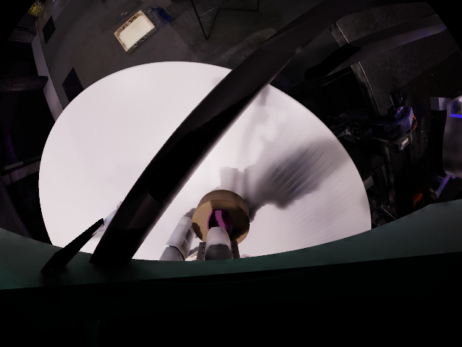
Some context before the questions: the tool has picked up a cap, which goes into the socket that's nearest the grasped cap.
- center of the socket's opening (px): (220, 226)
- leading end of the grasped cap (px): (217, 244)
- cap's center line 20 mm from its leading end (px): (218, 251)
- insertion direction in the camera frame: [0.05, -0.29, 0.96]
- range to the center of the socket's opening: 24.1 cm
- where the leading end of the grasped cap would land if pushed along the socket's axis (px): (220, 232)

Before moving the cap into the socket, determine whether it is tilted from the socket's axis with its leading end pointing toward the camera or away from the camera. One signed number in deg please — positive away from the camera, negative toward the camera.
14.6

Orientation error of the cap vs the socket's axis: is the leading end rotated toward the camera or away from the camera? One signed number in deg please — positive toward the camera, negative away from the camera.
-14.6

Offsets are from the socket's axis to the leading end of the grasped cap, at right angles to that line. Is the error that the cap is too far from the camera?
Yes

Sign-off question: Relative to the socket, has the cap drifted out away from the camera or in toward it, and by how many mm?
Out away from the camera, 10 mm
